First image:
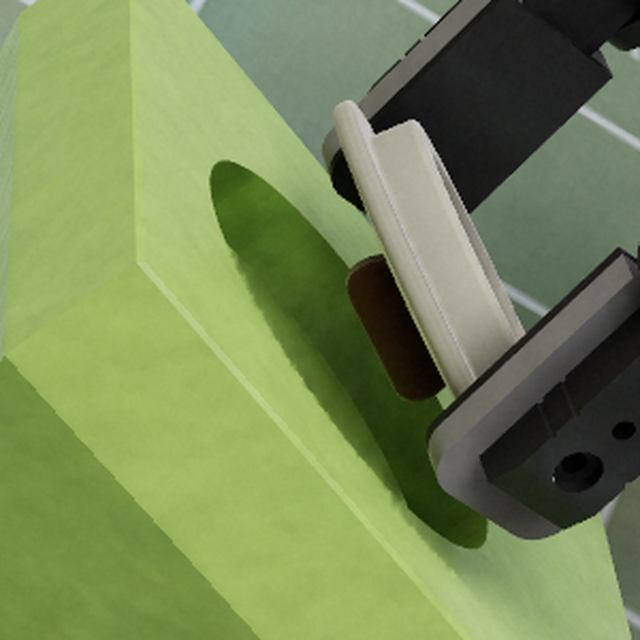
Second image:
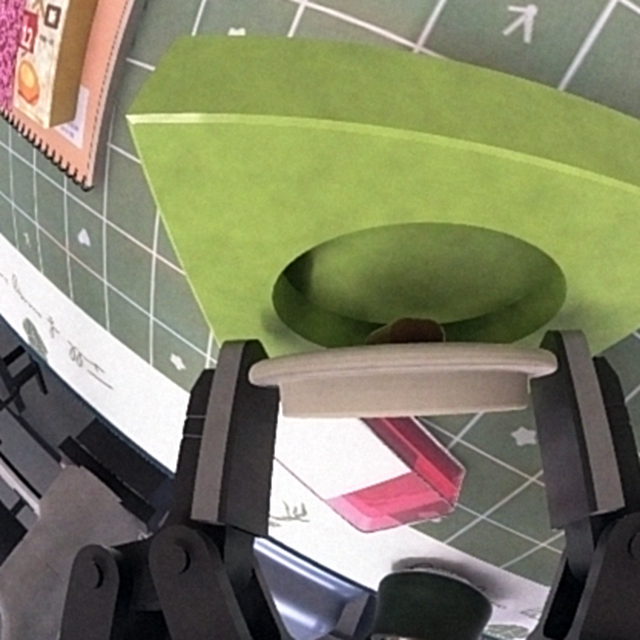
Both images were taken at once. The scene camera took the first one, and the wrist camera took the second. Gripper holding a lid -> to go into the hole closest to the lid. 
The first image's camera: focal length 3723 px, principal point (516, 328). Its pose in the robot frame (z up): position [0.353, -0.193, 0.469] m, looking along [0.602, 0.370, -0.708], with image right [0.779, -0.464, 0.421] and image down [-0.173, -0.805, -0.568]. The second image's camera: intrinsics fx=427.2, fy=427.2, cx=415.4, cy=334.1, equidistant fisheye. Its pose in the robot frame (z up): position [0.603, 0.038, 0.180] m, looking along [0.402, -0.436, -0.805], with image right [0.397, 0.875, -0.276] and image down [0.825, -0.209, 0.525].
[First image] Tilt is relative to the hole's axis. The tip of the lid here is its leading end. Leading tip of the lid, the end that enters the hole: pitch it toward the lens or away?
Away
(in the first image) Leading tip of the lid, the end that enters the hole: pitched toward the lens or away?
Toward the lens
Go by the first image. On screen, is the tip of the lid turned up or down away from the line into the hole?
up
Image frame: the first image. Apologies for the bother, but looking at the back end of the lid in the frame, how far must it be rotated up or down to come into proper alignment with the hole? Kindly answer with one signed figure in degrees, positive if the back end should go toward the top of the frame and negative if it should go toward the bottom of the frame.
+9°
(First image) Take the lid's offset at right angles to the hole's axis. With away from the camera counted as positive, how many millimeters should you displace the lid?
5.0 mm
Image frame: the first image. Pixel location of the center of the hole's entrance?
(351, 353)
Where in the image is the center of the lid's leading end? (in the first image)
(371, 340)
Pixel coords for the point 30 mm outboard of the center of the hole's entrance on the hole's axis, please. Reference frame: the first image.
(532, 228)
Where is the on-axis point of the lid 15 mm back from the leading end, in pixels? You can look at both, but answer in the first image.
(472, 292)
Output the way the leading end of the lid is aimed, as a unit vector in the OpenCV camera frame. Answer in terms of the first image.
[-0.90, 0.43, 0.04]
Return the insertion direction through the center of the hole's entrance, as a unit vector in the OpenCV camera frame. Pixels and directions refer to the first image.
[-0.81, 0.55, 0.18]
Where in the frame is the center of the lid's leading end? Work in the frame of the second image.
(401, 325)
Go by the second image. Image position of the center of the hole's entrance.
(420, 312)
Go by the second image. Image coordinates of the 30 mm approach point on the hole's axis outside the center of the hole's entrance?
(425, 453)
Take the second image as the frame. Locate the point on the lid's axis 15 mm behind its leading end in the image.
(404, 399)
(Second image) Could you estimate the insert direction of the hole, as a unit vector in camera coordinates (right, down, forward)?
[-0.03, -0.92, 0.38]
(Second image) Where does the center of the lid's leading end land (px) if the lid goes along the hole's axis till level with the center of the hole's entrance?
(401, 306)
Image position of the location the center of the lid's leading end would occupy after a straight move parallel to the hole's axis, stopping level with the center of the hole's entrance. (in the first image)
(345, 358)
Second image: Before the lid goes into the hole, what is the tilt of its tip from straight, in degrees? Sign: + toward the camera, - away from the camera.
+12°
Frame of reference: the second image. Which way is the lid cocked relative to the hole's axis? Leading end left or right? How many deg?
Left, 1 degree
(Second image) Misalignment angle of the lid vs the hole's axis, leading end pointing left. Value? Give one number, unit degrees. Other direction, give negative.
+1
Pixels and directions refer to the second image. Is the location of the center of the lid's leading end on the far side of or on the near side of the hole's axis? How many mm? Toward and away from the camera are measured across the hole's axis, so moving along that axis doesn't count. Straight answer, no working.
Near side, 3.0 mm
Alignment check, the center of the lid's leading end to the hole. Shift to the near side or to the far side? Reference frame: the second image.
Far side
